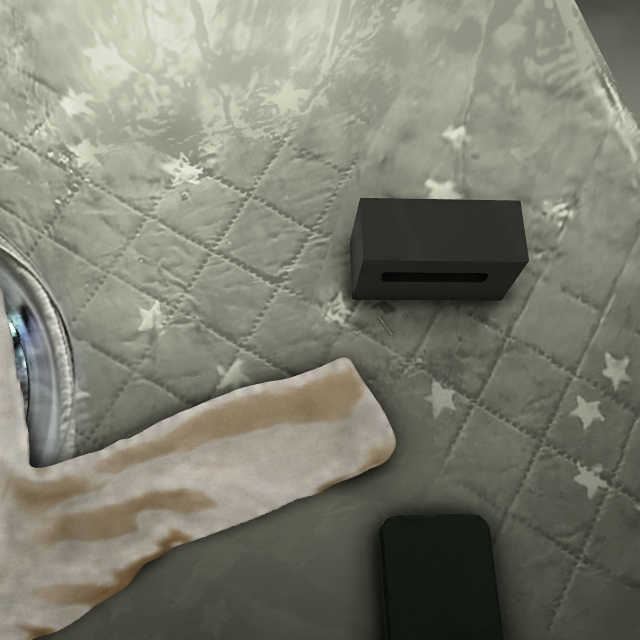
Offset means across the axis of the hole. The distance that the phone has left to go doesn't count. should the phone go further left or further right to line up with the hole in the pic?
further right
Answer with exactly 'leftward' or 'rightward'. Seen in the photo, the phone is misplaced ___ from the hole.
leftward
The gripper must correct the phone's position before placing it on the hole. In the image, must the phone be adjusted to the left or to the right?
To the right
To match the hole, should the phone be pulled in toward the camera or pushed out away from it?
Pulled in
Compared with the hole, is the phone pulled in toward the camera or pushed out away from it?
Pushed out
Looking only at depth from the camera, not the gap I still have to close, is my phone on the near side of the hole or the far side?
It's on the far side.
